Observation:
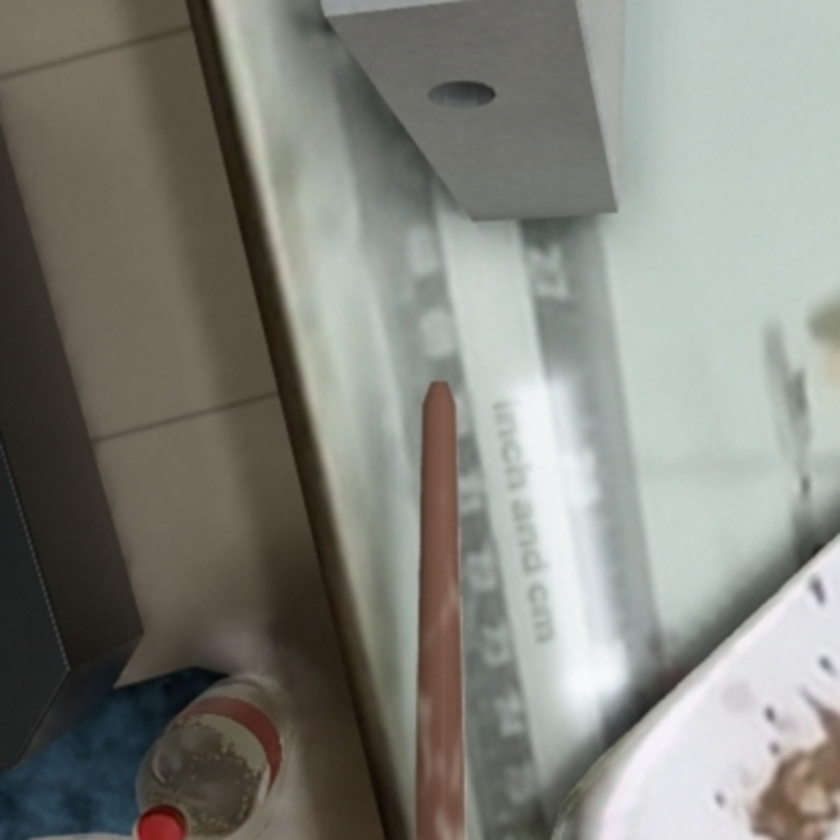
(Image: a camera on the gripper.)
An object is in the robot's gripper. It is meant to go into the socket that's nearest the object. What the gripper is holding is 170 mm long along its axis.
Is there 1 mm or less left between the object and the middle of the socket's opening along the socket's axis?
No
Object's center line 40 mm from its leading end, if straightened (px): [440, 798]
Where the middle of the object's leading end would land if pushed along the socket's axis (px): [438, 102]
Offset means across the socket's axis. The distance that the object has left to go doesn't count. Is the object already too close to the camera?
No
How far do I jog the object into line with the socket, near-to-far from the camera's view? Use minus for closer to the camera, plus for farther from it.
-1.7 mm
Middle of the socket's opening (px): [462, 95]
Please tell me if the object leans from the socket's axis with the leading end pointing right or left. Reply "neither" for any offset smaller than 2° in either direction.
neither
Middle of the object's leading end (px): [439, 382]
